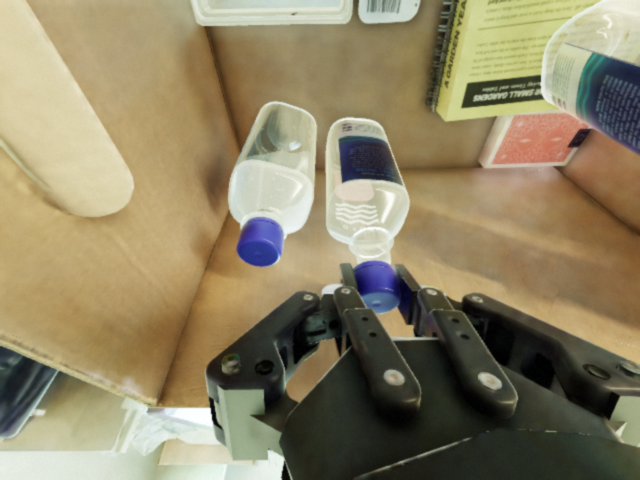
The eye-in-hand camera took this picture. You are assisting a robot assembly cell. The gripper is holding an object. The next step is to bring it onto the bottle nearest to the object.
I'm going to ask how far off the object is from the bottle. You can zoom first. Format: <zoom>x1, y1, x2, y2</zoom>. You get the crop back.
<zoom>300, 220, 420, 340</zoom>
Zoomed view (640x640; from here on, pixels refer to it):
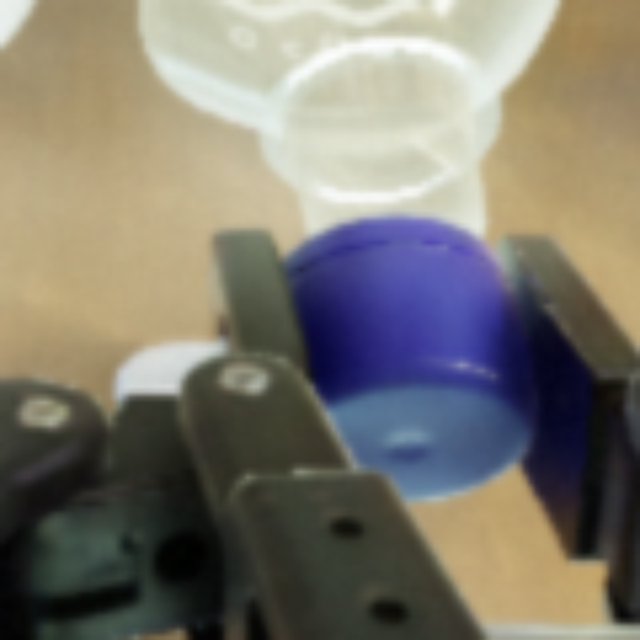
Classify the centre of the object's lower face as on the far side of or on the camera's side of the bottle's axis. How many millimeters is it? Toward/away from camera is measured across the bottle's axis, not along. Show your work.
Leading end at (382, 286), bottle at (396, 230)
Gap along the axis ≈ 13.3 mm
Pushed straight on, it lands at (369, 201)
Its miss has a component of 32.1 px towards the camera
Scale that way ≈ 4.79 px/mm
Offset = 32.1 / 4.79 = 6.7 mm
So: 6.7 mm to the camera's side
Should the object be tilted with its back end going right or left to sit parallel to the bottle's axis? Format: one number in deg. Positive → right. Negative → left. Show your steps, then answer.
Leading end at (382, 286)
20 mm back along its center line: (405, 432)
If it were straight, that would be at (406, 434)
The difference has a component of 0.0 px left
At about 9.17 px/mm, that's 0.0 / 9.17 = 0.0 mm
Its back end leans asin(0.0 / 20) = 0° that way
So: 0
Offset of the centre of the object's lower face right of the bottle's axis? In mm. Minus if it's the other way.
-2.8
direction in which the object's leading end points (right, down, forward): [0.02, -0.71, 0.70]
